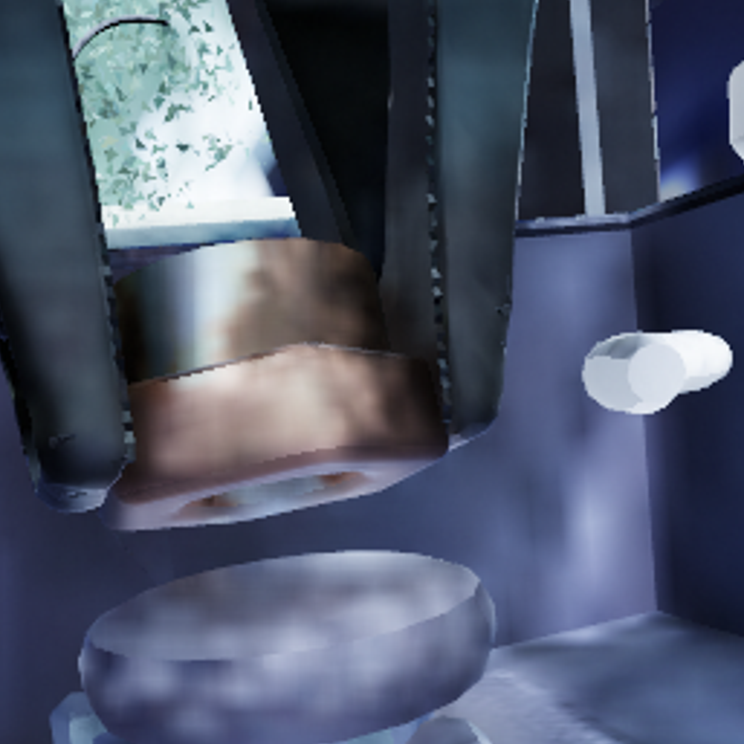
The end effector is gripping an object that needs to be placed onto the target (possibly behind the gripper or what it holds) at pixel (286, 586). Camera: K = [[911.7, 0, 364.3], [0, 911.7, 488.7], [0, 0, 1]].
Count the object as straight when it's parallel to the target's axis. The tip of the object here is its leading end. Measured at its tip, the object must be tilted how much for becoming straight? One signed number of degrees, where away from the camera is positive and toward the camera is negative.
+14°
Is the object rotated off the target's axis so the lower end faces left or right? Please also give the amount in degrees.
Right, 4°
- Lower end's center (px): (275, 497)
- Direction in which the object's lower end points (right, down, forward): [0.20, 0.97, -0.12]
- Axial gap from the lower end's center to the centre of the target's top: 7.1 mm
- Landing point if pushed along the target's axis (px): (285, 587)
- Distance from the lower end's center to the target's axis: 0.4 mm
